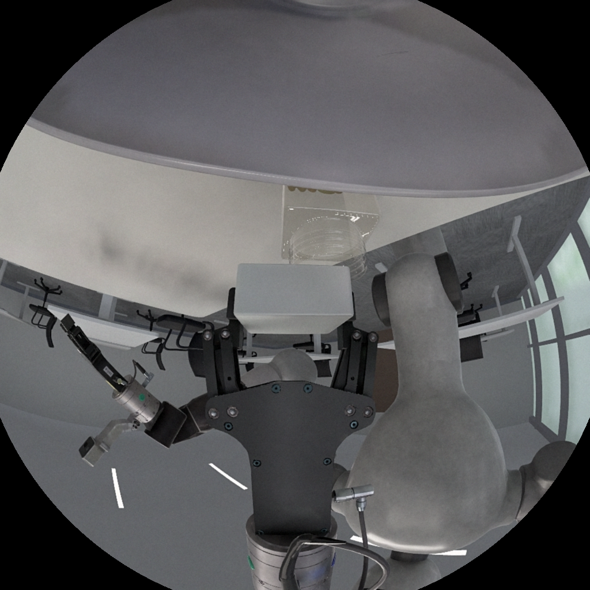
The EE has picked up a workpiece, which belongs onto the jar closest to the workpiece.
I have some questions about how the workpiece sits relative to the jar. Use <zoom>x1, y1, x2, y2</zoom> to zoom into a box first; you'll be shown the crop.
<zoom>180, 200, 440, 460</zoom>
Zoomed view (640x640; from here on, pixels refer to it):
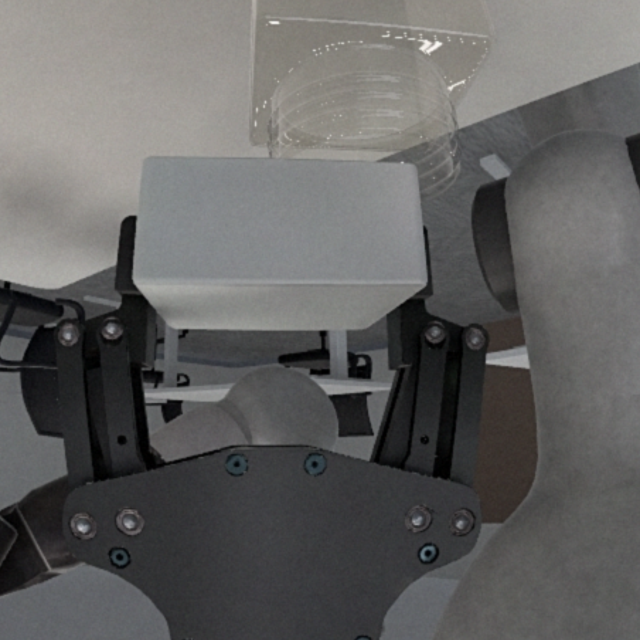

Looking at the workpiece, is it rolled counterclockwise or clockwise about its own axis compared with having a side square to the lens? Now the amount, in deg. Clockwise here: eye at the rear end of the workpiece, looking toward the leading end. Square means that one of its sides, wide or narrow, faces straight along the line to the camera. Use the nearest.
clockwise, 3.3°

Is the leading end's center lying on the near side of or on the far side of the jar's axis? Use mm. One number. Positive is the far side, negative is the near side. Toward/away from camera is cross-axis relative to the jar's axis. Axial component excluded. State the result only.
6.6

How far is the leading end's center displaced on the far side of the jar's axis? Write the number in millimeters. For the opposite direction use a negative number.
6.6

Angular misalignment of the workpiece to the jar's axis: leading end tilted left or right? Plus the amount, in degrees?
right, 0.4°

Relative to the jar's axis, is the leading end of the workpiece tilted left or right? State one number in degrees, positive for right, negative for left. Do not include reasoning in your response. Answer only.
0.4

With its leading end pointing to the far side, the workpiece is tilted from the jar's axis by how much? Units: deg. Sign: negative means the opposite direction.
-1.7
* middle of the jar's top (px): (367, 179)
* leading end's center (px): (274, 209)
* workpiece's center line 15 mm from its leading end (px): (274, 267)
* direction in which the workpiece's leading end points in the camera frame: [-0.01, -0.95, 0.32]
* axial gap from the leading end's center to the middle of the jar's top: 4.0 mm
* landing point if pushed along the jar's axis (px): (274, 194)
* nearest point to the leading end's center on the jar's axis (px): (368, 194)
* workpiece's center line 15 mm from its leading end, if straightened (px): (274, 267)
